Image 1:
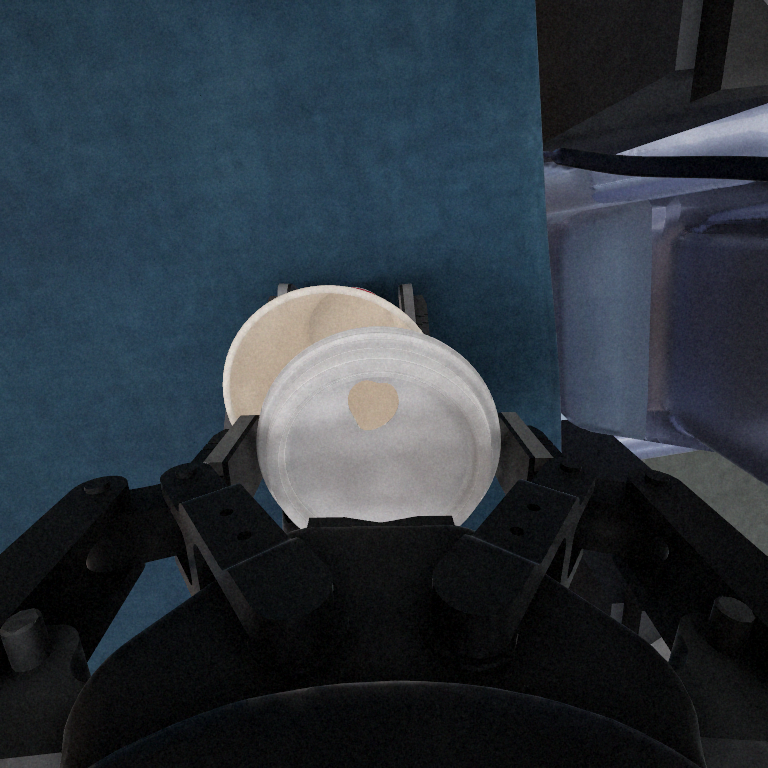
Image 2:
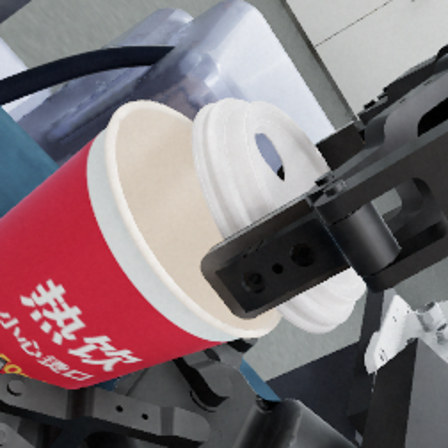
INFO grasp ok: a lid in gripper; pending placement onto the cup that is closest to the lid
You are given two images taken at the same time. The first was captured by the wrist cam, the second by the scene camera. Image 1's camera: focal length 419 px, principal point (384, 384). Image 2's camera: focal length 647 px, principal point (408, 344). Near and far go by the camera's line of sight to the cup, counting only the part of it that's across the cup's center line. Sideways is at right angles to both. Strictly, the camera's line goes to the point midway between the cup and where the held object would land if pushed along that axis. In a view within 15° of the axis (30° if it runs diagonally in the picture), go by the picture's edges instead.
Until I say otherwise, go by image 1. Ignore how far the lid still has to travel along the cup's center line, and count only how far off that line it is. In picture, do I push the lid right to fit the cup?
No

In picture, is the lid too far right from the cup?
Yes

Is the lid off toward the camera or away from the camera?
away from the camera

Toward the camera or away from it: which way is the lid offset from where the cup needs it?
Away
